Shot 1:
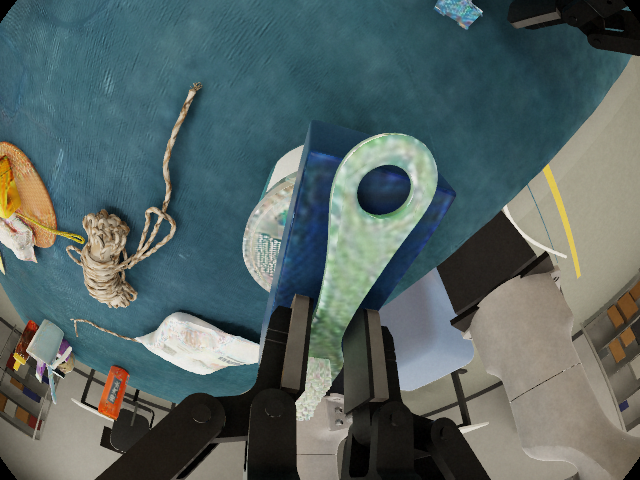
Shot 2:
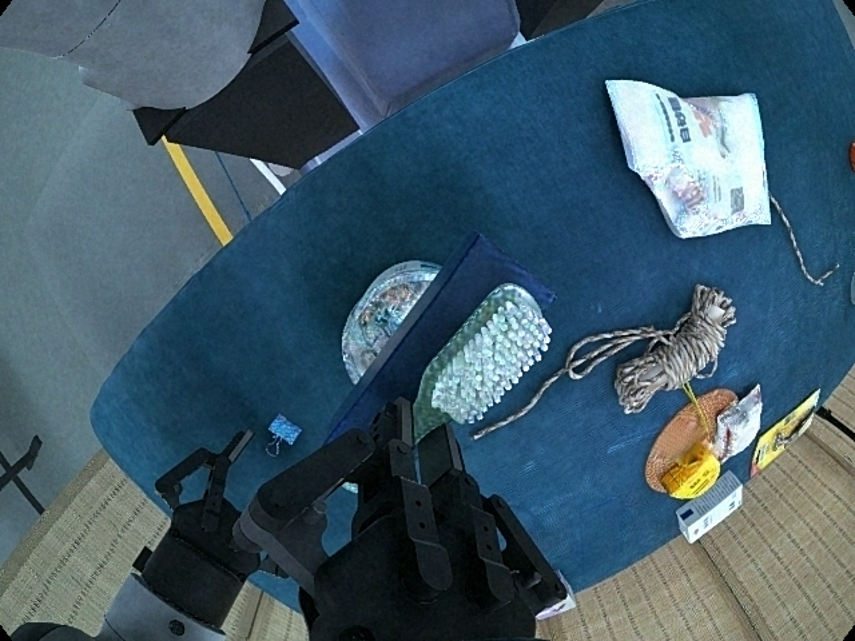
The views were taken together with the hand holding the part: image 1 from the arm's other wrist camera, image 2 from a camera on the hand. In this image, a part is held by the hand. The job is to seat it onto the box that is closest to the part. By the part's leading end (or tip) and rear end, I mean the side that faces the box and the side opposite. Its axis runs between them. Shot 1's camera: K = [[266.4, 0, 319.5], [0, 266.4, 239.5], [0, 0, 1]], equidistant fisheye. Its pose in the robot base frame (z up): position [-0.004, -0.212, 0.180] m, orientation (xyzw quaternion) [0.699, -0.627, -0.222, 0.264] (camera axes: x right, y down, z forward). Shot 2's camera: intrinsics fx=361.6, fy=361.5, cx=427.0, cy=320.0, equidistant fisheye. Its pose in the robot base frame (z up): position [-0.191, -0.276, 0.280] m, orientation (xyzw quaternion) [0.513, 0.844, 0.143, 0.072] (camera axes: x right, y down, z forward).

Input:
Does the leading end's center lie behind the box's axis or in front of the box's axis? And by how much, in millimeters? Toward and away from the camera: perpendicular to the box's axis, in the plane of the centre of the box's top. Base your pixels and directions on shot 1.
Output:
In front, 10.8 mm

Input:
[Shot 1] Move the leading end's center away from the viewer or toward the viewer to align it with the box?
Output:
Away

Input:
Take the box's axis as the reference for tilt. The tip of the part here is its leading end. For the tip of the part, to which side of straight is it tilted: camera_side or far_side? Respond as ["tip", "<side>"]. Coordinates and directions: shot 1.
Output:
["tip", "far_side"]

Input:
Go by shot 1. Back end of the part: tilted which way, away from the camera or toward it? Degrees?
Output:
Toward the camera, 7.0°

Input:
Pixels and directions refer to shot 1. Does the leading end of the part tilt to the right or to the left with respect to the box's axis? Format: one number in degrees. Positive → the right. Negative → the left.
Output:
-1.1

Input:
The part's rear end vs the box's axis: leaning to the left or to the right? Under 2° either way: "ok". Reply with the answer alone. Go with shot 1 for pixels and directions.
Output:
ok
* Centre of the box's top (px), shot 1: [324, 314]
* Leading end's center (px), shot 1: [323, 327]
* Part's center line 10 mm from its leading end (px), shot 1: [324, 347]
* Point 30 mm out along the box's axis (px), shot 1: [327, 372]
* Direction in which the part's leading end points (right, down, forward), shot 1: [-0.04, -0.55, 0.83]
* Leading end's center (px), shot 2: [425, 413]
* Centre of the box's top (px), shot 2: [429, 382]
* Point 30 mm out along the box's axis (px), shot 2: [431, 413]
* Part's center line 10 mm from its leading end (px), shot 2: [424, 425]
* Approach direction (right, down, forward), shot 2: [-0.03, -0.31, 0.95]
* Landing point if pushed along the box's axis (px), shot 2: [424, 399]
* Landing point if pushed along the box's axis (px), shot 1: [322, 302]

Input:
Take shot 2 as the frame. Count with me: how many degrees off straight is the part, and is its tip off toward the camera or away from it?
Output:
6.1 degrees, toward the camera.
